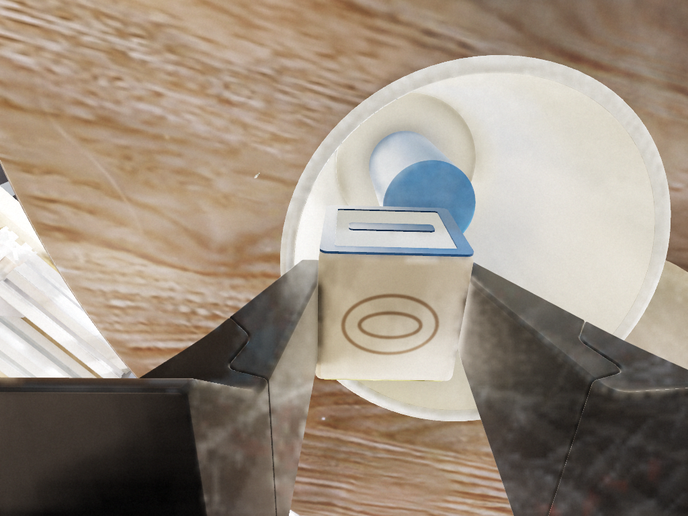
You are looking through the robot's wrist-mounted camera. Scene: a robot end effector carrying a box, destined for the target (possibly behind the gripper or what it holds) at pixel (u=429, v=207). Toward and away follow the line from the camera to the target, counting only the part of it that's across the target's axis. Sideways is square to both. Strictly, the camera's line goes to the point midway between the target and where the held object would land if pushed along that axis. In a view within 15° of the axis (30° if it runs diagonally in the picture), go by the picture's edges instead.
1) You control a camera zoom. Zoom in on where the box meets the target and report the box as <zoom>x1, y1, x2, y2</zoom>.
<zoom>250, 50, 560, 360</zoom>
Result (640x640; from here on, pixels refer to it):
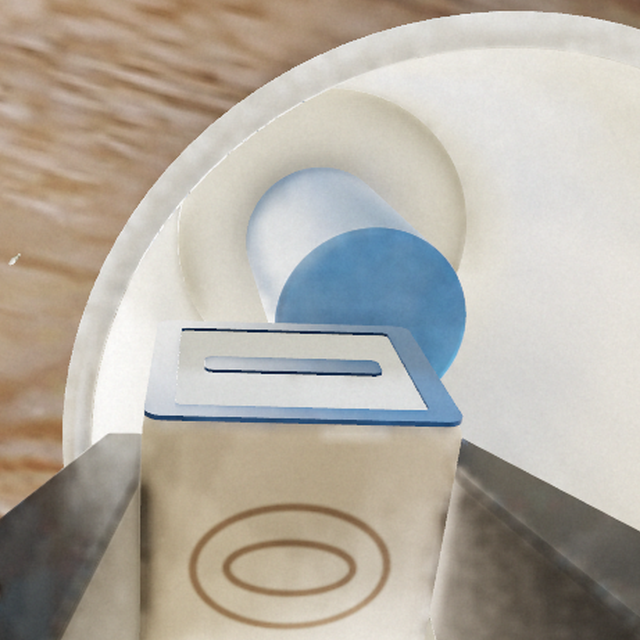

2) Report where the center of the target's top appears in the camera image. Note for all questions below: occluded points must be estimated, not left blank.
(371, 326)

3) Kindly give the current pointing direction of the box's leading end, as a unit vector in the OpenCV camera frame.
[-0.02, -0.44, 0.90]

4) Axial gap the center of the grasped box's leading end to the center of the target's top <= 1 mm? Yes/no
no

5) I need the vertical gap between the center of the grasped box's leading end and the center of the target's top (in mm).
33 mm

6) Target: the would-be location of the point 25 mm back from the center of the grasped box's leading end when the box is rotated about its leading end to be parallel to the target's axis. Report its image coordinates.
(296, 539)

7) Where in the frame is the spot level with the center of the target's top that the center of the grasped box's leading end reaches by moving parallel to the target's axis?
(249, 353)

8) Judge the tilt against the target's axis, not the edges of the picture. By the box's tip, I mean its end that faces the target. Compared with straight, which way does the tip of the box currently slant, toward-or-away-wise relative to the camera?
Toward the camera

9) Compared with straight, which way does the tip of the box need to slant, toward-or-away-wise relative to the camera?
Away from the camera

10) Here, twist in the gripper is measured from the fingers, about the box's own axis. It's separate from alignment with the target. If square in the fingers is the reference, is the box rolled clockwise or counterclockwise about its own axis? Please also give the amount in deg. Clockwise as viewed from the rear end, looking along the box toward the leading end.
clockwise, 1 degree

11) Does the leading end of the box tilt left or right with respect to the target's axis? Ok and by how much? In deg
right, 2 degrees

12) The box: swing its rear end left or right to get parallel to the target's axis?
right

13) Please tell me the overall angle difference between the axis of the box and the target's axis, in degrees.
3 degrees
